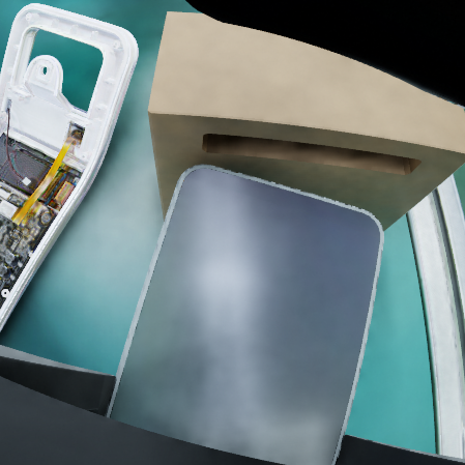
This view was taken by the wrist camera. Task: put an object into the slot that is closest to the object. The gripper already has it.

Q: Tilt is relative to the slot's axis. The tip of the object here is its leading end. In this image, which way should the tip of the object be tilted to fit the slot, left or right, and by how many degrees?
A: Left, 12 degrees

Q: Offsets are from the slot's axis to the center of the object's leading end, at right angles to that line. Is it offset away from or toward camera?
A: Away

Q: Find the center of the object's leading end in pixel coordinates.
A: (287, 191)

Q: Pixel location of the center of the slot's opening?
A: (316, 154)

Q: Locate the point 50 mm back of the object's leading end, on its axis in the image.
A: (252, 333)

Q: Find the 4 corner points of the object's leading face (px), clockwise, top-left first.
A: (197, 160), (377, 212), (367, 221), (197, 172)

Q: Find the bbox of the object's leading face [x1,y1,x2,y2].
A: [197, 160, 377, 221]

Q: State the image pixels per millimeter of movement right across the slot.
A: 3.0

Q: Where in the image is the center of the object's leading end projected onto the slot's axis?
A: (317, 176)

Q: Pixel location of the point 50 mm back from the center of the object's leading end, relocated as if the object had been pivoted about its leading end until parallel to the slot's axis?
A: (286, 338)

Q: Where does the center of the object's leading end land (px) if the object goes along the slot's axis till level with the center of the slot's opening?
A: (286, 170)
